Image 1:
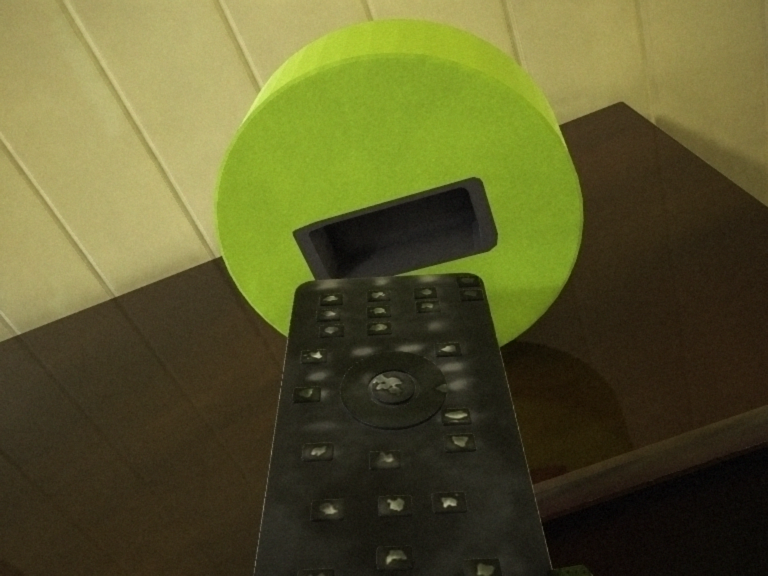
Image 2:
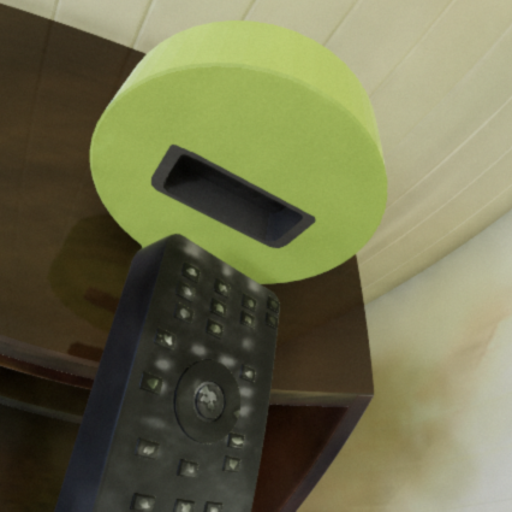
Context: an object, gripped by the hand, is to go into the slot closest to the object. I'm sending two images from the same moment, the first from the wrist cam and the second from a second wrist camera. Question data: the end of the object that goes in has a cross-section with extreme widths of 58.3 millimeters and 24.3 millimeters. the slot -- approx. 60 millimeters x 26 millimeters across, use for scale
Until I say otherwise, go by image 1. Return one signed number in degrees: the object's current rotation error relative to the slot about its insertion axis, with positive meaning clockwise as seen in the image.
17

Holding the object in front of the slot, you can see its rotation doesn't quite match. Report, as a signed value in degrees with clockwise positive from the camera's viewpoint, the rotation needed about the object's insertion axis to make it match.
-17 degrees

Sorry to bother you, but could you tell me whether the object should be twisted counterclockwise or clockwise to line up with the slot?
Counterclockwise

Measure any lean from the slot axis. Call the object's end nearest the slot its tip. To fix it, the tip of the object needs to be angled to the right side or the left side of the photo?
It needs to be angled to the right side.

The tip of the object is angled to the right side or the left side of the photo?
It is angled to the left side.

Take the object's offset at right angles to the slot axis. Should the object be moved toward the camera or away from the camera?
toward the camera

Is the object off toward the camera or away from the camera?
away from the camera
